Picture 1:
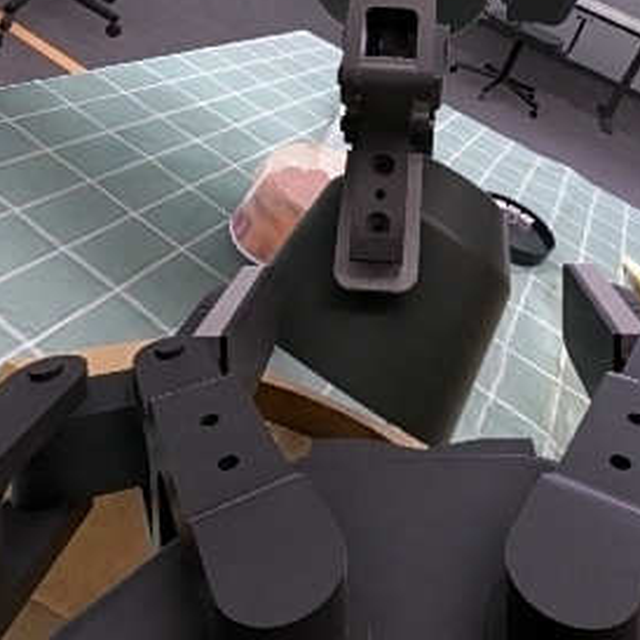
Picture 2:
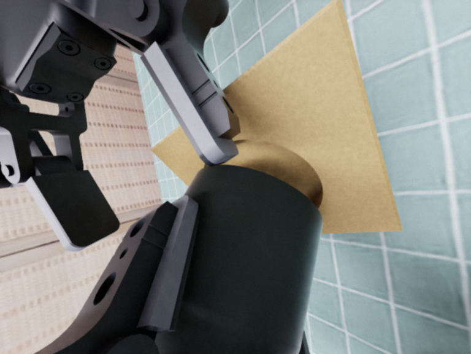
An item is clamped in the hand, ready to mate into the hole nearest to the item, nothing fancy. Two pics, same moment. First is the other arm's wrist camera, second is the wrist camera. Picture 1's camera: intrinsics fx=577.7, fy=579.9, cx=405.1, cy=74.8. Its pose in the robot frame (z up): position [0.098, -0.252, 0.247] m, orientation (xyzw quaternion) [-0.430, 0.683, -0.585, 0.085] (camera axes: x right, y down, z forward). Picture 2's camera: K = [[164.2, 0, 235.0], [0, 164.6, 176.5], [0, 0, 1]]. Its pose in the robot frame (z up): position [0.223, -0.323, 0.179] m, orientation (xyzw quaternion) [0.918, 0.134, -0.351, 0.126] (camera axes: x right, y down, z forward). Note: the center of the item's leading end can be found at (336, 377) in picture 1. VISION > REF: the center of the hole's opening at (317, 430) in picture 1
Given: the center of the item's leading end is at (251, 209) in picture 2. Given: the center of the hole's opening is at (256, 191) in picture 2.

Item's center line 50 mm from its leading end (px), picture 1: (418, 235)
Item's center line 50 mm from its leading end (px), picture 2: (213, 307)
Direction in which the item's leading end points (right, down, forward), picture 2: [0.38, -0.76, 0.53]
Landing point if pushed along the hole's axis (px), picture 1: (315, 430)
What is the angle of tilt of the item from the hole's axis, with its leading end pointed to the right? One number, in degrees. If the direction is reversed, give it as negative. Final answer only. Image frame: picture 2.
3
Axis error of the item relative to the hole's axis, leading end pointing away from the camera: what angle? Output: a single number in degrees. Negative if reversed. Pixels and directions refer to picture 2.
-10
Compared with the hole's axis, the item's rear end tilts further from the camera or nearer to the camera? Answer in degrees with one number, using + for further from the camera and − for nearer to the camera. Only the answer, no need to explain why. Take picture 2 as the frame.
10
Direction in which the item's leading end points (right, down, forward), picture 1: [-0.51, 0.76, -0.39]
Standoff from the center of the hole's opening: 15.2 mm
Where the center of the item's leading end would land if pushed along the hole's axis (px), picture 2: (257, 190)
